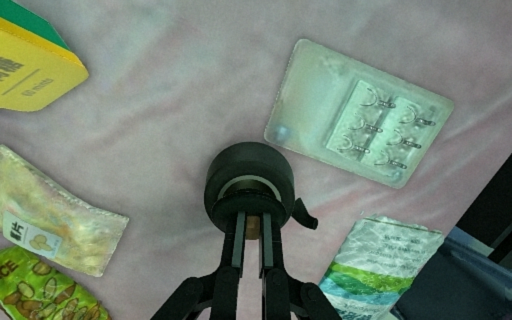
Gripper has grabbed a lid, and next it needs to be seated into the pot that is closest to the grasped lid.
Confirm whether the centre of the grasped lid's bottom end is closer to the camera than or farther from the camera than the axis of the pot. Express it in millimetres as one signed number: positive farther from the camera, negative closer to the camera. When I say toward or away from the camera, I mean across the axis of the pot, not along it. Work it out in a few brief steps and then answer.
Leading end at (249, 204), pot at (249, 205)
Gap along the axis ≈ 9.4 mm
Pushed straight in, it lands at (249, 198)
Its miss has a component of 6.5 px closer to the camera
Scale that way ≈ 0.98 px/mm
Offset = 6.5 / 0.98 = 6.6 mm
Final answer: -6.6

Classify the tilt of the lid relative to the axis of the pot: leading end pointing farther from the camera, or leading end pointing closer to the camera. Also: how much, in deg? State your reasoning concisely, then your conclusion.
Leading end at (249, 204)
20 mm back along its center line: (248, 225)
If it were straight, that would be at (248, 218)
The difference has a component of 9.1 px farther from the camera
At about 1.13 px/mm, that's 9.1 / 1.13 = 8.1 mm
Its rear end leans asin(8.1 / 20) = 24° that way, so its leading end points closer to the camera
Final answer: closer, 24°
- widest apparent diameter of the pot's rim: 56 px
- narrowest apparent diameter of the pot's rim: 49 px
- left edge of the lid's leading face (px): (224, 203)
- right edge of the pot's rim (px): (277, 206)
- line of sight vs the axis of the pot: 31°
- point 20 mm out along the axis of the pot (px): (248, 218)
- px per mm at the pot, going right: 1.1
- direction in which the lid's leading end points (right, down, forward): [0.00, -0.66, 0.75]
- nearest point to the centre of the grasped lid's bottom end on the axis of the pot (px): (249, 210)
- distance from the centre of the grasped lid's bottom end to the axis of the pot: 6.6 mm
